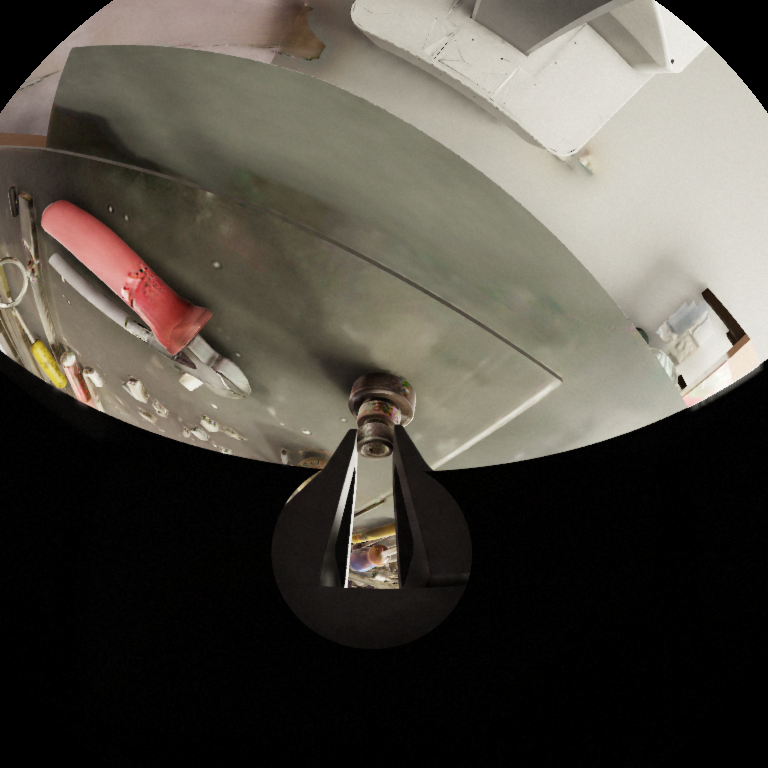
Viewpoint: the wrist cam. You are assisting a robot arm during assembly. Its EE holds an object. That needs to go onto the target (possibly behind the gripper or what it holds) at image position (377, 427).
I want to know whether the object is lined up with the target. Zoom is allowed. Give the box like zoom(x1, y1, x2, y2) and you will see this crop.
zoom(320, 380, 420, 480)
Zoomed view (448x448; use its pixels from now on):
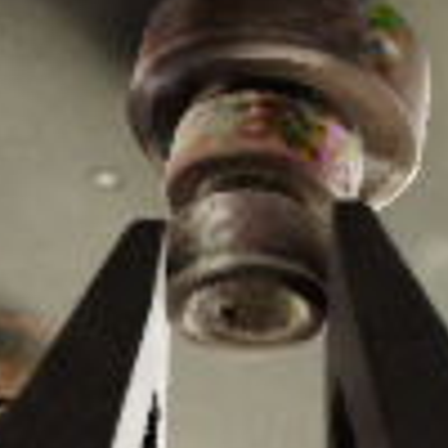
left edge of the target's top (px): (160, 191)
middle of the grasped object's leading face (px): (248, 236)
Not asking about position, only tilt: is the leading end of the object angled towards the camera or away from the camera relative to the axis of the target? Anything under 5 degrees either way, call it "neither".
neither
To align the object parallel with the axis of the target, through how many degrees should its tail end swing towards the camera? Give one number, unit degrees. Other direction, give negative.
-3
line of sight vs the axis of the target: 56 degrees
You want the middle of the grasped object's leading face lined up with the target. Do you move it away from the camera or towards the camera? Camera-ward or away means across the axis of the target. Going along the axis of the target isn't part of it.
away
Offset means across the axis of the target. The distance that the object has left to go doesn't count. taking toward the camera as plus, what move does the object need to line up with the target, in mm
-1.9 mm
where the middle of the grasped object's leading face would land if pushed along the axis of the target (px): (255, 200)
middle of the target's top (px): (256, 212)
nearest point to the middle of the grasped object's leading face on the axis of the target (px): (248, 247)
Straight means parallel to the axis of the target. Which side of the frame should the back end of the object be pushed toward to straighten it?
Left
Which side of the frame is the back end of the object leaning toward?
Right
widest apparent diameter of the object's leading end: 169 px
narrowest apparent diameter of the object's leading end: 98 px
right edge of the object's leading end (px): (332, 243)
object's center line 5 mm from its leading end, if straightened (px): (238, 280)
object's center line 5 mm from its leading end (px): (247, 280)
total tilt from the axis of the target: 10 degrees
